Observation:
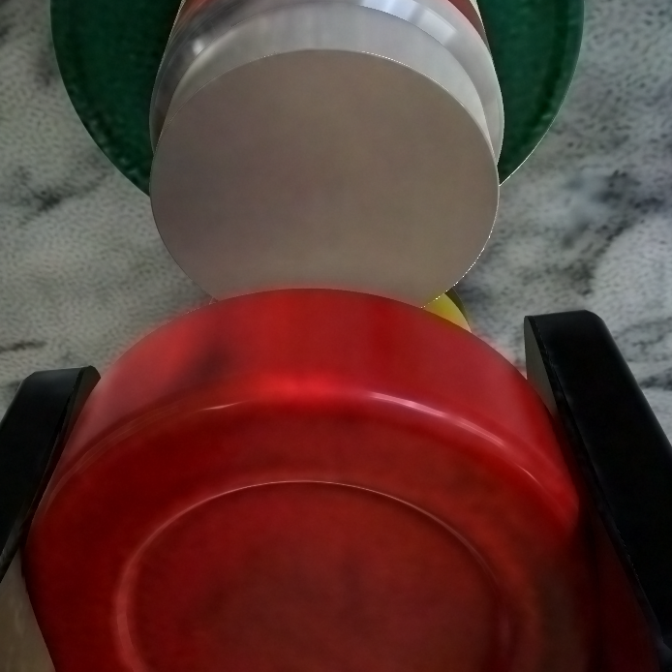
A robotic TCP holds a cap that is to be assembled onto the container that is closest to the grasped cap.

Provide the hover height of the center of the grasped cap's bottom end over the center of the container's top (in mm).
34

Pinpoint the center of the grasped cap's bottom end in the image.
[313, 503]

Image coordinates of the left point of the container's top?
[148, 199]

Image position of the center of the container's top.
[321, 205]

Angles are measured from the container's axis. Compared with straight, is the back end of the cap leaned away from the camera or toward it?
Toward the camera

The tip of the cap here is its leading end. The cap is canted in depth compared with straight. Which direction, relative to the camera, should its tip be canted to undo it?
Toward the camera

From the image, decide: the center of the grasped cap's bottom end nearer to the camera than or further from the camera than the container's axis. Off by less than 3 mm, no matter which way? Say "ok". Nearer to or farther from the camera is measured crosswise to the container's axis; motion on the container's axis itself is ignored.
further

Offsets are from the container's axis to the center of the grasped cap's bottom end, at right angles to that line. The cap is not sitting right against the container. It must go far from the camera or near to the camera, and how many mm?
Near to the camera, by 7 mm.

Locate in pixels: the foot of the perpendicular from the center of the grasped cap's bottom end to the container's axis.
[313, 447]

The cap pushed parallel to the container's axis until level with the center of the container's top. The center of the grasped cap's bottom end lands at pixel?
[321, 256]

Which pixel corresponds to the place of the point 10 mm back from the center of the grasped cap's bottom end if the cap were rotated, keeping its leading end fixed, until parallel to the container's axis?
[310, 613]
